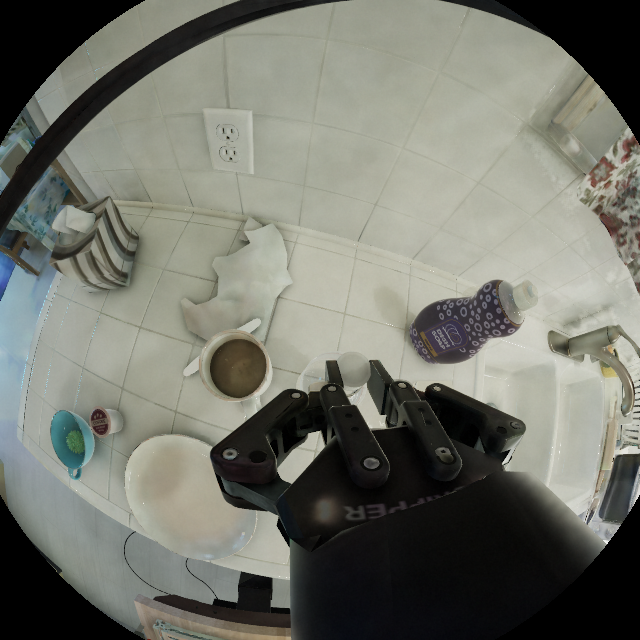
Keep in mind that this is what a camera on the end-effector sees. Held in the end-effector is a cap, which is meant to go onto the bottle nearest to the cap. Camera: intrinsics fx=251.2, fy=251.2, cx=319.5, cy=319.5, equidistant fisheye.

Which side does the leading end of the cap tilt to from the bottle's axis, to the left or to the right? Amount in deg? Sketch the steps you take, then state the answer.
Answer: Leading end at (349, 373)
10 mm back along its center line: (352, 369)
If it were straight, that would be at (353, 371)
The difference has a component of 0.8 px to the left
At about 1.44 px/mm, that's 0.8 / 1.44 = 0.6 mm
Its tail end leans asin(0.6 / 10) = 3° that way, so its leading end points to the right
So: Right, 3°

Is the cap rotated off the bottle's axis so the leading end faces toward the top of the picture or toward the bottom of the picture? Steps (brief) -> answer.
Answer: Leading end at (349, 373)
10 mm back along its center line: (352, 369)
If it were straight, that would be at (353, 371)
The difference has a component of 1.8 px toward the top of the picture
At about 1.48 px/mm, that's 1.8 / 1.48 = 1.2 mm
Its tail end leans asin(1.2 / 10) = 7° that way, so its leading end points toward the bottom of the picture
So: Down

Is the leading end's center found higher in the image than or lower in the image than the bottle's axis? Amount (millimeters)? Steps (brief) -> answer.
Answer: Leading end at (349, 373), bottle at (348, 379)
Gap along the axis ≈ 12.7 mm
Pushed straight on, it lands at (345, 374)
Its miss has a component of 5.4 px toward the top of the picture
Scale that way ≈ 1.31 px/mm
Offset = 5.4 / 1.31 = 4.1 mm
So: Higher, 4.1 mm

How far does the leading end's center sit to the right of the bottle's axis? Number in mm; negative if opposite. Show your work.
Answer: Leading end at (349, 373), bottle at (348, 379)
Gap along the axis ≈ 12.7 mm
Pushed straight on, it lands at (345, 374)
Its miss has a component of 2.4 px to the left
Scale that way ≈ 1.28 px/mm
Offset = 2.4 / 1.28 = 1.9 mm
So: -1.9

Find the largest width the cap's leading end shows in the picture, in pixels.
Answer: 36 px

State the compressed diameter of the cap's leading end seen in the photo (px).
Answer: 35 px

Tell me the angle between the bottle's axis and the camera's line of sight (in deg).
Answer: 15°

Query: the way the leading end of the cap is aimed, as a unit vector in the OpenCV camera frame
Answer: [-0.08, 0.41, 0.91]
